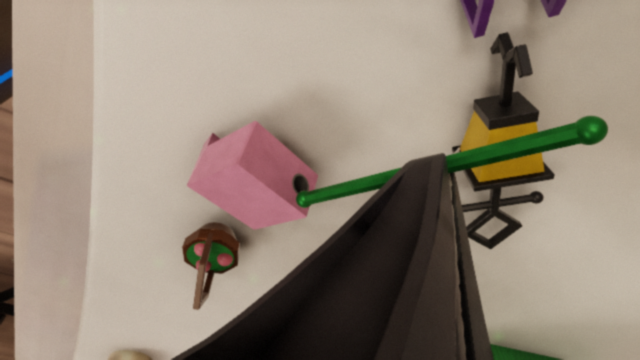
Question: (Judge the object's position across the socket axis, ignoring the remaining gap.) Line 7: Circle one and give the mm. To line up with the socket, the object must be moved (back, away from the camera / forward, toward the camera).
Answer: Back, away from the camera, 7 mm
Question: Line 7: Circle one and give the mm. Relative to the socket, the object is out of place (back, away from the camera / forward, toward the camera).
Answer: Forward, toward the camera, 7 mm
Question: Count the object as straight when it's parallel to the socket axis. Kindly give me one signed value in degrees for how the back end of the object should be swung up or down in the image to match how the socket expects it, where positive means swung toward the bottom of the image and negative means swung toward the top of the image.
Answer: -2°
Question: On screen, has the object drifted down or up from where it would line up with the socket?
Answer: Down
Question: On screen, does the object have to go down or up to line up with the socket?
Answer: Up
